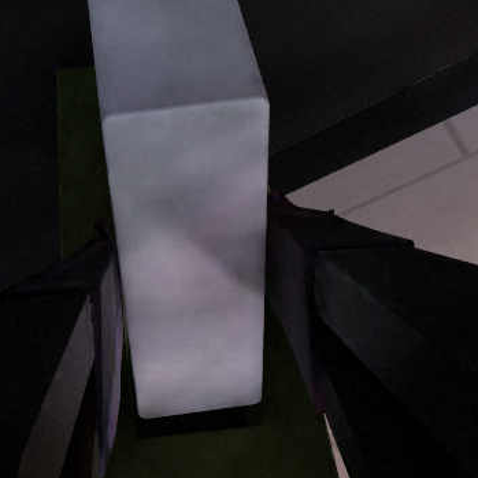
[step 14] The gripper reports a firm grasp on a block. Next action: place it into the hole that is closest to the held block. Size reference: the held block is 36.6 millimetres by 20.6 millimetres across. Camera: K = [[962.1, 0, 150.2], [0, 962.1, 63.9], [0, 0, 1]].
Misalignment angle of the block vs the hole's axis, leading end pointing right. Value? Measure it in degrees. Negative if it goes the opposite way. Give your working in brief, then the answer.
Leading end at [185, 320]
50 mm back along its center line: [172, 117]
If it were straight, that would be at [177, 122]
The difference has a component of 3.9 px left
At about 6.86 px/mm, that's 3.9 / 6.86 = 0.6 mm
Its back end leans asin(0.6 / 50) = 1° that way, so its leading end points right
Answer: 1
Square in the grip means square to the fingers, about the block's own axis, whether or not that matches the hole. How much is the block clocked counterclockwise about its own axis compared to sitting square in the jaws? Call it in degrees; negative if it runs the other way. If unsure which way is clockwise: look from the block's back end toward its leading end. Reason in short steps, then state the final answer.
Across its leading end, its midline runs from [128, 327] to [241, 312]
Square in the fingers, that would run from [128, 326] to [242, 314]
So it's rolled about 2° counterclockwise
Answer: 2
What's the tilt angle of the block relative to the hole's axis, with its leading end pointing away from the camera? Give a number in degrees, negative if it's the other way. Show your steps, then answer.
If it were straight, the block would be seen about 34° from end-on
It's seen about 35° from end-on
Its back end leans 35 - 34 = 1° away from the camera, so its leading end points towards the camera
Answer: -1
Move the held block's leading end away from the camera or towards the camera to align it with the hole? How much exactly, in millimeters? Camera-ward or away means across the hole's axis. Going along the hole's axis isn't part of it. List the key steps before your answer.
Leading end at [185, 320], hole at [185, 333]
Gap along the axis ≈ 1.0 mm
Pushed straight in, it lands at [185, 323]
Its miss has a component of 10.1 px away from the camera
Scale that way ≈ 4.82 px/mm
Offset = 10.1 / 4.82 = 2.1 mm
Answer: towards, 2.1 mm
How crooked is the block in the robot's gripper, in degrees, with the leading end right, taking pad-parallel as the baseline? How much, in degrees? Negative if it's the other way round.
1
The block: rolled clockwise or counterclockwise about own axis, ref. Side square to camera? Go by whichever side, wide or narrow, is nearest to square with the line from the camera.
counterclockwise
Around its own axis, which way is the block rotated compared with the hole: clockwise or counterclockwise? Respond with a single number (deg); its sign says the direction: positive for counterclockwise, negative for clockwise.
2
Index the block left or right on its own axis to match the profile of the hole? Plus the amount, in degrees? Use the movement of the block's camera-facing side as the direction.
left, 2°
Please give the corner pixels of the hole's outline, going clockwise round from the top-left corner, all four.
[118, 255], [229, 244], [262, 425], [133, 439]
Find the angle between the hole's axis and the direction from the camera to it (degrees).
33°
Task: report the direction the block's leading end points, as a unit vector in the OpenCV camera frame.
[0.06, 0.76, 0.64]
